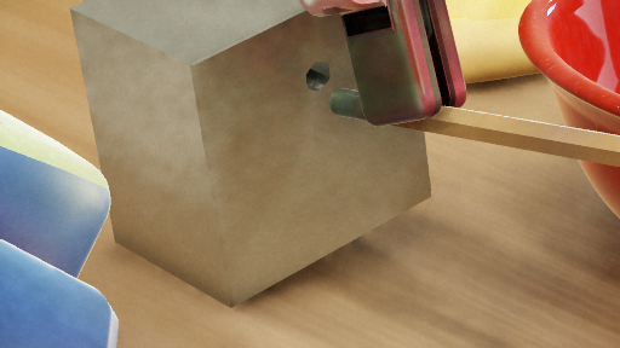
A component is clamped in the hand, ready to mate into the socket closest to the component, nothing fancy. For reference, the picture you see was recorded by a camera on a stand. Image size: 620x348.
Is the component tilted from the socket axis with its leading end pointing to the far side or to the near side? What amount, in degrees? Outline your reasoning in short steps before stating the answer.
Leading end at (338, 101)
50 mm back along its center line: (484, 127)
If it were straight, that would be at (482, 166)
The difference has a component of 11.2 px to the near side
At about 2.94 px/mm, that's 11.2 / 2.94 = 3.8 mm
Its back end leans asin(3.8 / 50) = 4° that way, so its leading end points to the far side
Answer: 4° to the far side

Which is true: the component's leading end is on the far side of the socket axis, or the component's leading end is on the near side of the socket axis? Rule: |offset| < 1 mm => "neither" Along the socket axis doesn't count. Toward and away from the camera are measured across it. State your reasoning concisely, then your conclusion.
Leading end at (338, 101), socket at (318, 76)
Gap along the axis ≈ 11.6 mm
Pushed straight in, it lands at (307, 87)
Its miss has a component of 5.0 px to the near side
Scale that way ≈ 2.93 px/mm
Offset = 5.0 / 2.93 = 1.7 mm
Answer: Near side

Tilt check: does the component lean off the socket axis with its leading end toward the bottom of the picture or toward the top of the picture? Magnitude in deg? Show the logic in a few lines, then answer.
Leading end at (338, 101)
50 mm back along its center line: (484, 127)
If it were straight, that would be at (482, 166)
The difference has a component of 36.8 px toward the top of the picture
At about 4.45 px/mm, that's 36.8 / 4.45 = 8.3 mm
Its back end leans asin(8.3 / 50) = 10° that way, so its leading end points toward the bottom of the picture
Answer: 10° down
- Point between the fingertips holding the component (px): (418, 115)
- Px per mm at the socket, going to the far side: 2.9
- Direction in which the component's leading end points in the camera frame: [-0.65, -0.14, 0.75]
